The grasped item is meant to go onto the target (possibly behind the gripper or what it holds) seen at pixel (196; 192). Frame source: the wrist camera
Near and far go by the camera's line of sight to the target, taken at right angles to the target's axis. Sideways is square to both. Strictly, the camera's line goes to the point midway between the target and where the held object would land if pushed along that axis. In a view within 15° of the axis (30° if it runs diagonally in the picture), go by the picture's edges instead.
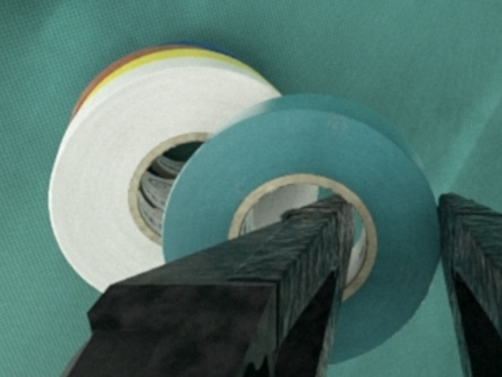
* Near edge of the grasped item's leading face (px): (259, 102)
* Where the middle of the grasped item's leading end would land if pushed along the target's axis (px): (288, 186)
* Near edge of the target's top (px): (131, 79)
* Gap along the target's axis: 23.9 mm

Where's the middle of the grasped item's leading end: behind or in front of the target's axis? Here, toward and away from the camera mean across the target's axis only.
Behind

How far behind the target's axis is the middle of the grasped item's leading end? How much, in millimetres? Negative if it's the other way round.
+12.9
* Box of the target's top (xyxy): [50, 66, 320, 312]

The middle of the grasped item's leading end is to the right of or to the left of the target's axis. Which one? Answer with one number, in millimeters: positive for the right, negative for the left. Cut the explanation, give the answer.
+25.0

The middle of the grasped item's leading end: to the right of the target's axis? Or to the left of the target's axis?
Right

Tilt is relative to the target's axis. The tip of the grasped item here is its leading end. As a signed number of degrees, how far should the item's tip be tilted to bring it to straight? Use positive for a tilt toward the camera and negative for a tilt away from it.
+9.6°

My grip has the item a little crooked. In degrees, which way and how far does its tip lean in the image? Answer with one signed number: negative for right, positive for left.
-18.6°

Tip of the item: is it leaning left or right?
Right.
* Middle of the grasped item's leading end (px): (309, 215)
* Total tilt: 20.9°
